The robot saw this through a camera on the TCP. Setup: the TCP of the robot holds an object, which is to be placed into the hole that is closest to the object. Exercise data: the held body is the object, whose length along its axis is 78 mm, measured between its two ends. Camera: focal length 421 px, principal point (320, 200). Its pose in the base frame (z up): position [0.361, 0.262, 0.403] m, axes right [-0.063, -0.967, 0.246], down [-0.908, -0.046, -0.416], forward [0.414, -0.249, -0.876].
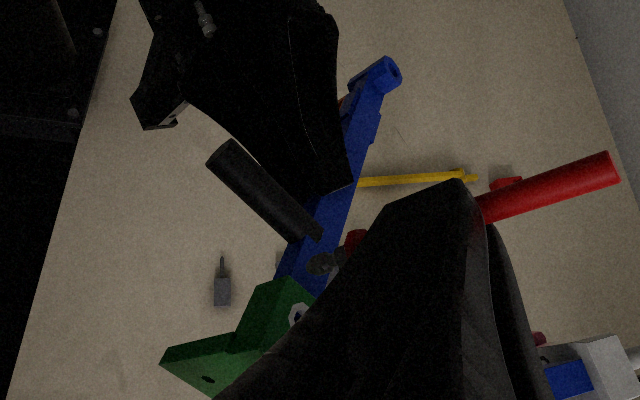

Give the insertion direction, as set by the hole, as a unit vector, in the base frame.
[0.00, 0.53, -0.85]

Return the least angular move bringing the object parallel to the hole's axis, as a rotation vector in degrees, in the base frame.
[0, 0, 0]

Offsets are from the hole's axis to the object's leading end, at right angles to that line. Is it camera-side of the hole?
Yes.
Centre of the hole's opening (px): (302, 320)
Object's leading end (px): (308, 268)
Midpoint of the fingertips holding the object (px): (435, 219)
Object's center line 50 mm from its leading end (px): (468, 214)
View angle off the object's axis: 47.4°
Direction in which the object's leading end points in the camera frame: [-0.72, 0.33, 0.61]
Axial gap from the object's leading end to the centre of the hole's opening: 13.1 mm
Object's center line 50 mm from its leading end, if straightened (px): (468, 215)
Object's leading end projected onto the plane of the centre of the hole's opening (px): (279, 277)
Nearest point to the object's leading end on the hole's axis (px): (332, 314)
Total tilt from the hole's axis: 0.3°
